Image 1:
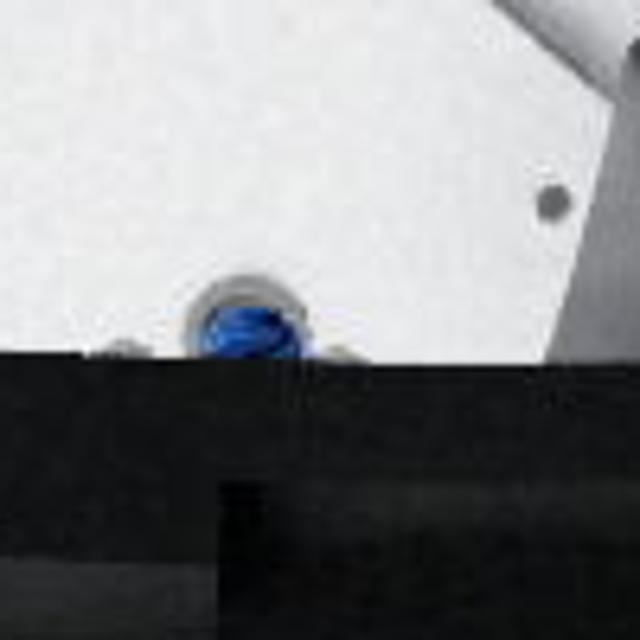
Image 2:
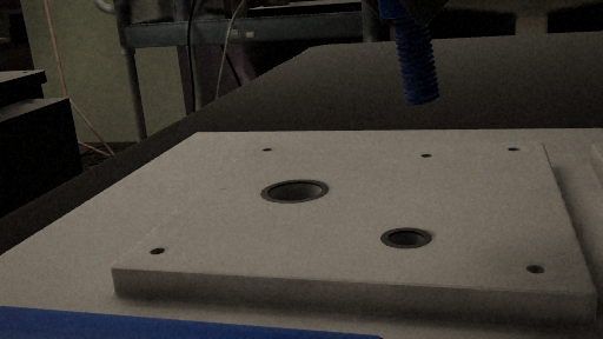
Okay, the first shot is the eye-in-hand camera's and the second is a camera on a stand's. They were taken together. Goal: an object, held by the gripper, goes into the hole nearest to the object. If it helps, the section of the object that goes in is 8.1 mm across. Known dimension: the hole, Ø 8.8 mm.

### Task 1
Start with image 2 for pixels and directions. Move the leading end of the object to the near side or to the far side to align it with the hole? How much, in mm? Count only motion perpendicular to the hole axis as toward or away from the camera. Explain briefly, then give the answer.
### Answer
Leading end at [422, 100], hole at [405, 237]
Gap along the axis ≈ 34.0 mm
Pushed straight in, it lands at [425, 234]
Its miss has a component of 3.3 px to the far side
Scale that way ≈ 1.67 px/mm
Offset = 3.3 / 1.67 = 2.0 mm
So: Near side, 2.0 mm

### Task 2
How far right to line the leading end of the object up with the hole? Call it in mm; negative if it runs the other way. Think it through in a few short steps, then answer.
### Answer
Leading end at [422, 100], hole at [405, 237]
Gap along the axis ≈ 34.0 mm
Pushed straight in, it lands at [425, 234]
Its miss has a component of 19.3 px right
Scale that way ≈ 4.1 px/mm
Offset = 19.3 / 4.1 = 4.7 mm
So: -4.7

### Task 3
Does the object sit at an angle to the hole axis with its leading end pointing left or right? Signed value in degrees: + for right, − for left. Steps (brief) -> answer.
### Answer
Leading end at [422, 100]
10 mm back along its center line: [416, 57]
If it were straight, that would be at [421, 56]
The difference has a component of 5.7 px left
At about 4.49 px/mm, that's 5.7 / 4.49 = 1.3 mm
Its tail end leans asin(1.3 / 10) = 7° that way, so its leading end points right
So: 7
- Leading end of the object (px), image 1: [252, 351]
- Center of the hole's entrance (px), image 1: [246, 338]
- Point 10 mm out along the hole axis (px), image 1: [244, 356]
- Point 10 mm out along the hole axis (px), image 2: [404, 199]
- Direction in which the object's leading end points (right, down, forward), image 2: [0.21, 0.93, 0.31]
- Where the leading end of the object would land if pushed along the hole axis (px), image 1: [259, 287]
